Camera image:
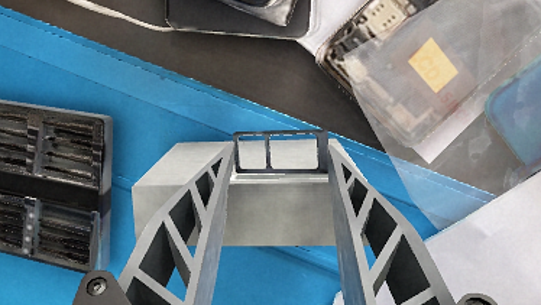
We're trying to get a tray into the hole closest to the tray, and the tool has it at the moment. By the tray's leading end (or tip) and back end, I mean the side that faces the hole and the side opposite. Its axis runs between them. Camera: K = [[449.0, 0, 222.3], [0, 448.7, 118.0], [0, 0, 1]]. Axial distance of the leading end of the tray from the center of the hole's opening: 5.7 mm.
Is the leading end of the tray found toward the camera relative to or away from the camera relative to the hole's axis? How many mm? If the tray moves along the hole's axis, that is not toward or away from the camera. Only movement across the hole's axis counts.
Toward, 18 mm
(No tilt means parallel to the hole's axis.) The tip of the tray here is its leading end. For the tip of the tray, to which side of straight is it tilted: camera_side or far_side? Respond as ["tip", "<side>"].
["tip", "camera_side"]
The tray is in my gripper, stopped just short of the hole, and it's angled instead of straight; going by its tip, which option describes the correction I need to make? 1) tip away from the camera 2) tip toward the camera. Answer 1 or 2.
1
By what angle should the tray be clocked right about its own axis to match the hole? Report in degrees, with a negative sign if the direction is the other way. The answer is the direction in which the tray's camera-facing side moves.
2
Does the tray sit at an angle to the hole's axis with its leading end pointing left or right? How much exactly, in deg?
0°
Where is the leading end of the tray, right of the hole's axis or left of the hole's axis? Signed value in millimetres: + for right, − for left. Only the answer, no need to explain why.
0
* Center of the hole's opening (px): [282, 176]
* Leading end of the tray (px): [282, 174]
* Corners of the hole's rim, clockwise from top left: [235, 175], [331, 173], [333, 178], [233, 179]
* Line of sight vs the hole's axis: 74°
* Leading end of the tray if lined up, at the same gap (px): [282, 161]
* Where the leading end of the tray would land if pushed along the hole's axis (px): [282, 191]
